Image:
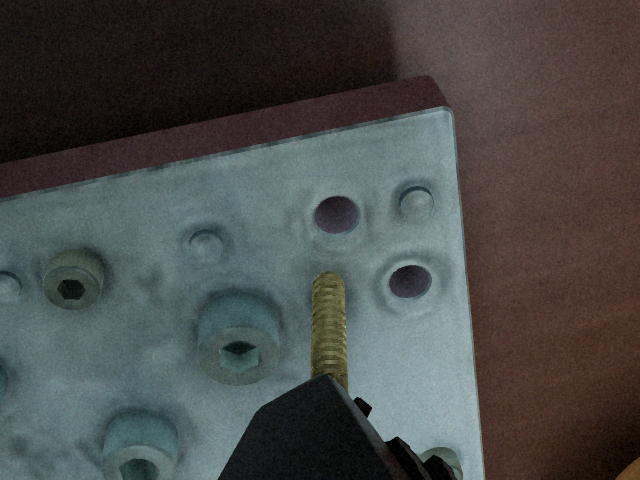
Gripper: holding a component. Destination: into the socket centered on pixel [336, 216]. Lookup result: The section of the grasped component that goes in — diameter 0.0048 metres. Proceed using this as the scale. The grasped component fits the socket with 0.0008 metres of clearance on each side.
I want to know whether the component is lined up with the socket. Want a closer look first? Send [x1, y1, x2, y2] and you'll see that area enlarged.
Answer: [230, 180, 470, 420]
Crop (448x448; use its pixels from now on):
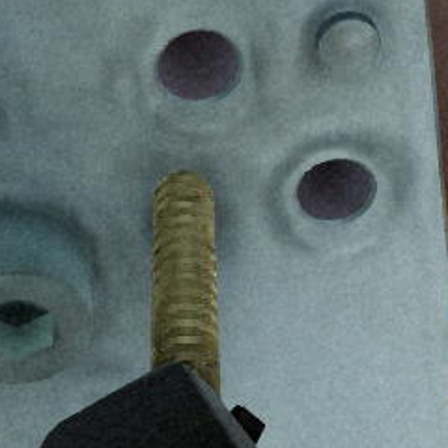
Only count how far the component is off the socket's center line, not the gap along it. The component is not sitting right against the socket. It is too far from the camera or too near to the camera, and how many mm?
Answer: Too far from the camera, by 9 mm.
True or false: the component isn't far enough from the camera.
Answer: False
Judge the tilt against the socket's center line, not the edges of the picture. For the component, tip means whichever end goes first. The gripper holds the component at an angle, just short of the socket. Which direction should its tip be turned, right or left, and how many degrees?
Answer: Left, 6 degrees
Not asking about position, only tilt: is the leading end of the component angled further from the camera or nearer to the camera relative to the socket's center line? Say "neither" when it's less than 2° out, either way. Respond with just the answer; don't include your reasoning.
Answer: neither
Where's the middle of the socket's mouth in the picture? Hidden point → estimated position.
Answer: x=198, y=68
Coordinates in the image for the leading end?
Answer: x=183, y=186
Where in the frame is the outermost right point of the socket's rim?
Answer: x=239, y=60
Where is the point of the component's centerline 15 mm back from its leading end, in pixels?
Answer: x=185, y=317
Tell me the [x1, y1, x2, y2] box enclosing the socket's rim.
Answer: [157, 33, 239, 102]
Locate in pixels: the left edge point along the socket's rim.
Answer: x=158, y=76
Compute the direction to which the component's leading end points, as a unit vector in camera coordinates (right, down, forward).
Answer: [0.00, -0.59, 0.81]
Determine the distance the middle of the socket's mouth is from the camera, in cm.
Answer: 11.4 cm
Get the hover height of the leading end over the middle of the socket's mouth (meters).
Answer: 0.004 m
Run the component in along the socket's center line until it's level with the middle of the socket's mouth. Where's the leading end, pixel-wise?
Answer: x=179, y=160
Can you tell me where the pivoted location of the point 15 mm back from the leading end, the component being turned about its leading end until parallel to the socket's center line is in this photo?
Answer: x=206, y=310
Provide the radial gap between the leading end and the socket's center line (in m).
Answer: 0.009 m
